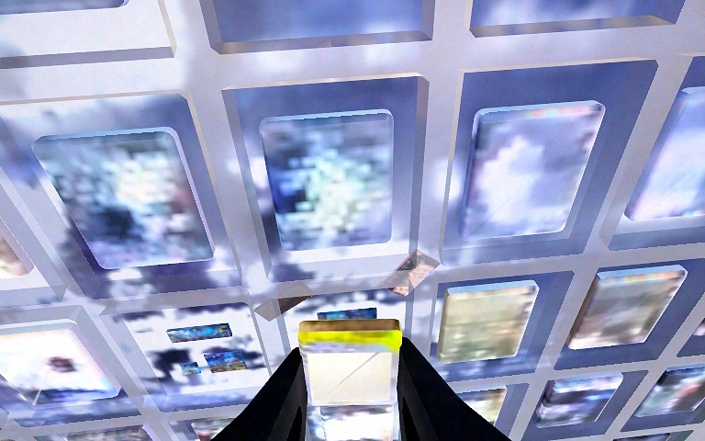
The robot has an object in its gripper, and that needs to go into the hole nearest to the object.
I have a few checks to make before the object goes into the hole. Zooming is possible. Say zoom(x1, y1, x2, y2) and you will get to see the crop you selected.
zoom(250, 191, 500, 441)
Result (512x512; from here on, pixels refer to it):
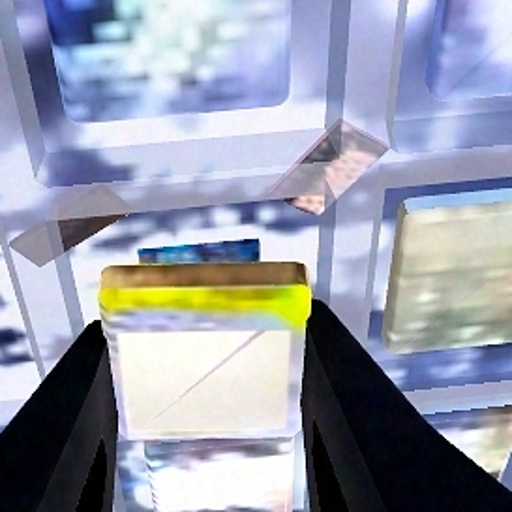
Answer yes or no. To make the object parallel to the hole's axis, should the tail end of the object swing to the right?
yes
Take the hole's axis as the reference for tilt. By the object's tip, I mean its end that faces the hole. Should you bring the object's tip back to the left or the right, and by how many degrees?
The left, 5°
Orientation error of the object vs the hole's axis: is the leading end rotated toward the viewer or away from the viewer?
away
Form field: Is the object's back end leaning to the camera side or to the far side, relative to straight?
The back end leans 2° to the camera side.
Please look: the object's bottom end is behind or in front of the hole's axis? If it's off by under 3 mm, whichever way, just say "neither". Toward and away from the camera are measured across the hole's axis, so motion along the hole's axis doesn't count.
neither
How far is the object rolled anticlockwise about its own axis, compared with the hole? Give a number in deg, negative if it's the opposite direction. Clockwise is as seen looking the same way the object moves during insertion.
-1
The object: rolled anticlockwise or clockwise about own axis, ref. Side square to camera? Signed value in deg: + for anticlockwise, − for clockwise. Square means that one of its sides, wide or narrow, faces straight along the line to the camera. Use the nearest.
1
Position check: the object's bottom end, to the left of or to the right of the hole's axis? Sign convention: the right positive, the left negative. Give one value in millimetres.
1
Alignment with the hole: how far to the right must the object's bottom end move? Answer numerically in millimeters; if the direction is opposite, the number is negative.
-1
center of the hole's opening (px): [201, 322]
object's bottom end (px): [207, 339]
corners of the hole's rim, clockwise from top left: [44, 220], [338, 192], [322, 400], [93, 425]
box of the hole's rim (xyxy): [44, 192, 338, 425]
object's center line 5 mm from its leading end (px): [207, 371]
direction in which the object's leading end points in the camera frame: [0.00, -0.56, 0.83]
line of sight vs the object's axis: 54 degrees
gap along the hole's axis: 3 mm
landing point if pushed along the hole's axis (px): [205, 319]
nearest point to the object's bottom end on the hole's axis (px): [203, 342]
